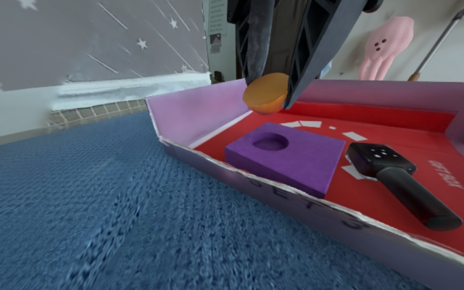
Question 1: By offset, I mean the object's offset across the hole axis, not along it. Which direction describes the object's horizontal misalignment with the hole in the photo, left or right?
Left
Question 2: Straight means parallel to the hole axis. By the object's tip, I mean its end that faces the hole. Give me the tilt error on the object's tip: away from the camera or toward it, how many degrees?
Away from the camera, 27°
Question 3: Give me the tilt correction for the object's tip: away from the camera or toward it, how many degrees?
Toward the camera, 27°
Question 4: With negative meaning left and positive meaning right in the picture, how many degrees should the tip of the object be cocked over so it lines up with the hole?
-17°
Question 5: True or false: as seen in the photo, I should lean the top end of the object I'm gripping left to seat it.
False
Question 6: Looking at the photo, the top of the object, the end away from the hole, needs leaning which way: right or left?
right
